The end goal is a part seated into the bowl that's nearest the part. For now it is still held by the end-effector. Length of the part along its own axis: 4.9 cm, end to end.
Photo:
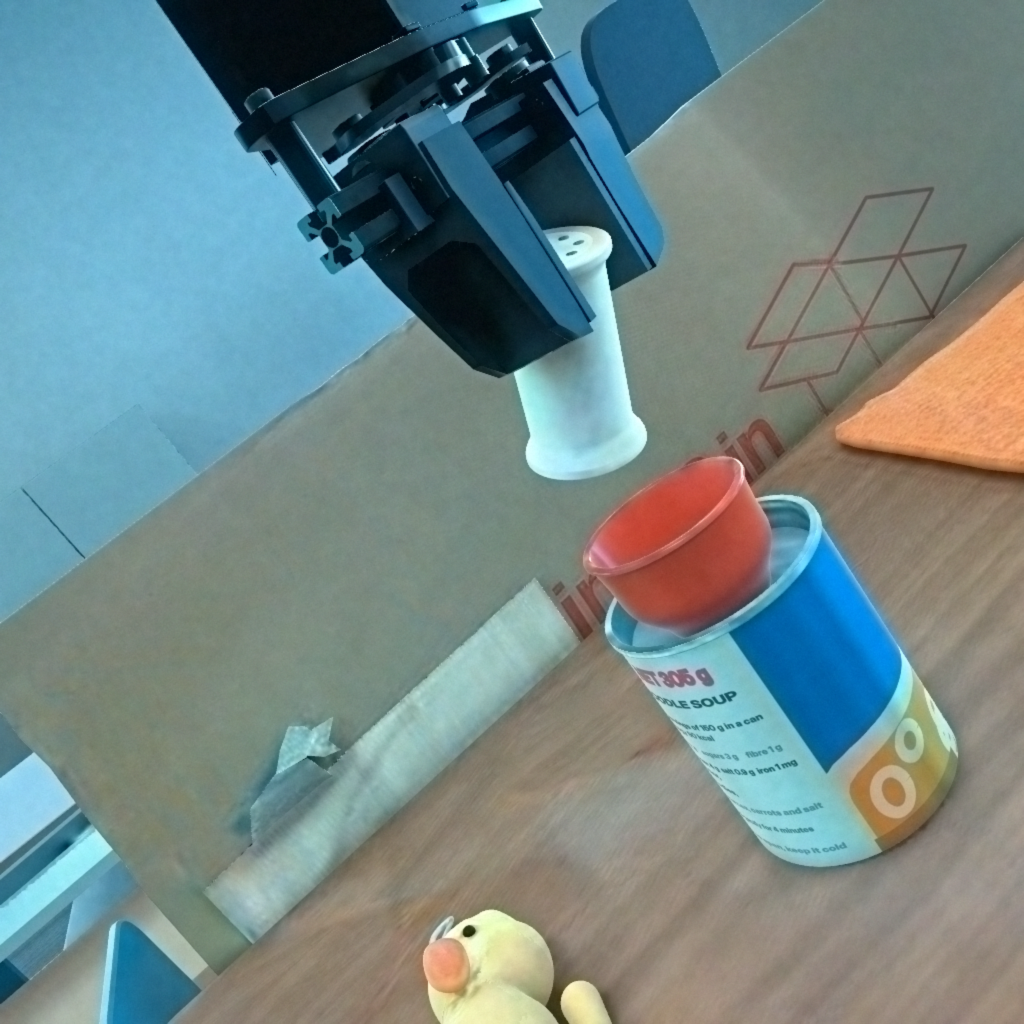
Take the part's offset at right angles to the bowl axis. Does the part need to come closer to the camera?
No.

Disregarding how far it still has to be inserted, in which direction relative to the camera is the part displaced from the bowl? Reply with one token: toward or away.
toward

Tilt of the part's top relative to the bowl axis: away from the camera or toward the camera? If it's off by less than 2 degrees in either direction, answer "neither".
Toward

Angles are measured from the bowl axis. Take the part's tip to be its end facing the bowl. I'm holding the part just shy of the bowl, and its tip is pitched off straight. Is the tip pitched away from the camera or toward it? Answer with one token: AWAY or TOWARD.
AWAY

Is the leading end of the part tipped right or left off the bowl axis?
Left

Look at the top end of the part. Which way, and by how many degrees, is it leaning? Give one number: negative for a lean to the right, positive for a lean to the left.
-19°
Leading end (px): (586,446)
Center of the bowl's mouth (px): (659,511)
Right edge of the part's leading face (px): (643,427)
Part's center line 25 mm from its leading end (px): (565,353)

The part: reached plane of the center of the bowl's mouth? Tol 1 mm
No
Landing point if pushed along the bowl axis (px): (645,530)
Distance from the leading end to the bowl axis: 8 mm
